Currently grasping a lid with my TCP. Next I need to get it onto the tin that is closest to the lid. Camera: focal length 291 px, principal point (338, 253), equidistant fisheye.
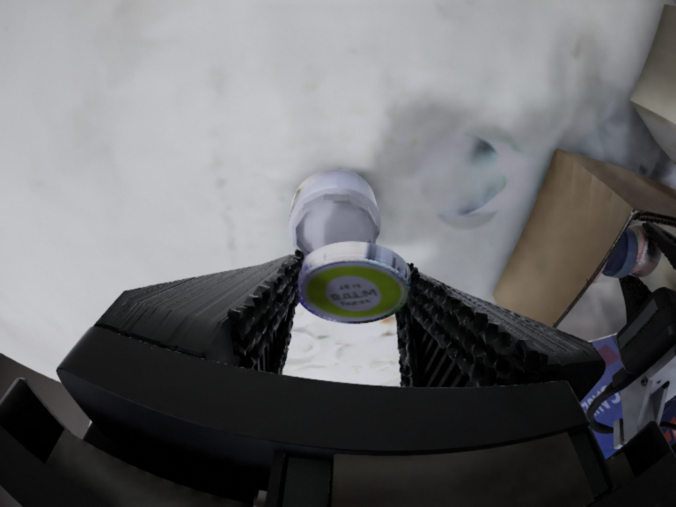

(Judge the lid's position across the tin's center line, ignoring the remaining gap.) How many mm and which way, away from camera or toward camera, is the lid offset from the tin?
4 mm away from the camera.
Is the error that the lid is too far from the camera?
Yes
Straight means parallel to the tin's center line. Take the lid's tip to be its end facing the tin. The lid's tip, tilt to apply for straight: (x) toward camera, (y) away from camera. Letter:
y
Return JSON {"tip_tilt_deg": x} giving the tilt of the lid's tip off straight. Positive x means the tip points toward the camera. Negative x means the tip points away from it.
{"tip_tilt_deg": 6}
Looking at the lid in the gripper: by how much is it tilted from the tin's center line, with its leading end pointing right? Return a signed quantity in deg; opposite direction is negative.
8
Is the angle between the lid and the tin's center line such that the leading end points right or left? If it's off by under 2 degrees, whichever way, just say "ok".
right
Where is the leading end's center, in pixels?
(353, 281)
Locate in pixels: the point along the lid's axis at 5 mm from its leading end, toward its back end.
(352, 292)
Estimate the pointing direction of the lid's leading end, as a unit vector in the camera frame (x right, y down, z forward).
[0.08, -0.73, 0.68]
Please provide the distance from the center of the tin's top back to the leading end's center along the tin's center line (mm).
22
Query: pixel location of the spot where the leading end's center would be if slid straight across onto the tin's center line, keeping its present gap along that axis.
(336, 274)
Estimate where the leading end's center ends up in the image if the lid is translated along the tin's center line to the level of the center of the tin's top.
(349, 243)
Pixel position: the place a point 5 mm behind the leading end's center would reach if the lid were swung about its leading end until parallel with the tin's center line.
(354, 291)
